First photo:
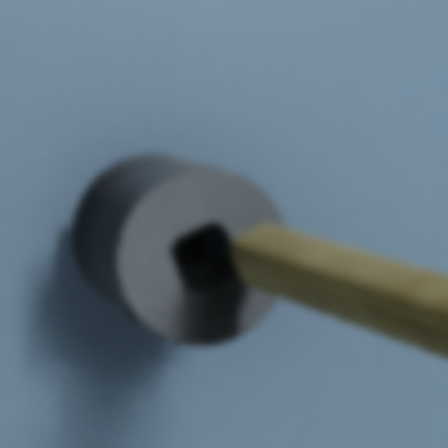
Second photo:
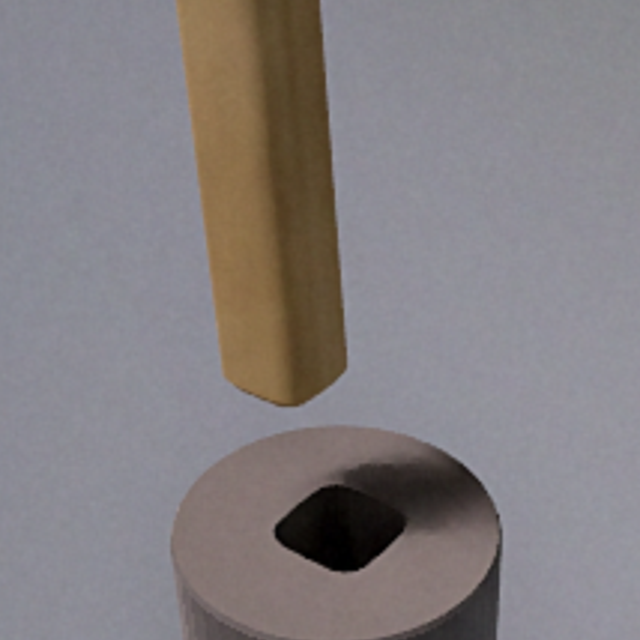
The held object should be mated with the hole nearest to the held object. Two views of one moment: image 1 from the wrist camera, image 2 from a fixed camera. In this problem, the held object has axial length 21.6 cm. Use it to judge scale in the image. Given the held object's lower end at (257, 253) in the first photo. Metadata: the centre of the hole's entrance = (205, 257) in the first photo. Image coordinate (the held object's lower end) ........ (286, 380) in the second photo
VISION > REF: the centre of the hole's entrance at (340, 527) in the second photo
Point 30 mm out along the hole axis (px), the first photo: (261, 283)
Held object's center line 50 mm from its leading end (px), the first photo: (417, 306)
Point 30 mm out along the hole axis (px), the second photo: (328, 195)
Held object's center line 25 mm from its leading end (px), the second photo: (253, 49)
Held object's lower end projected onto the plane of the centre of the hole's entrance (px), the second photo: (294, 503)
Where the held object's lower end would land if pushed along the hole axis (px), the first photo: (234, 244)

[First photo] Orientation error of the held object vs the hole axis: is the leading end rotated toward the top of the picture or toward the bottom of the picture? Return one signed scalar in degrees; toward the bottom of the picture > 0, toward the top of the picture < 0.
-1

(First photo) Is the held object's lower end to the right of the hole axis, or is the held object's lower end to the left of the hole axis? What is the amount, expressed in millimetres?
Right, 4 mm

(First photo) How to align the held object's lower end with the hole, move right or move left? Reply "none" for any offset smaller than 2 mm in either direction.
Left

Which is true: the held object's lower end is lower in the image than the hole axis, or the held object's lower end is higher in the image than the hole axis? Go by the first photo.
Higher

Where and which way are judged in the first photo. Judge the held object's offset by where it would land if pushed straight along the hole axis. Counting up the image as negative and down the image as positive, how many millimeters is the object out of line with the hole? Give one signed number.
-2 mm

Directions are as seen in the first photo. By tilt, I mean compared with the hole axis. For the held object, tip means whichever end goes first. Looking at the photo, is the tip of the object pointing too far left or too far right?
It's pointing too far left.

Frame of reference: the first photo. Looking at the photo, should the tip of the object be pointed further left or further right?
It should be pointed further right.
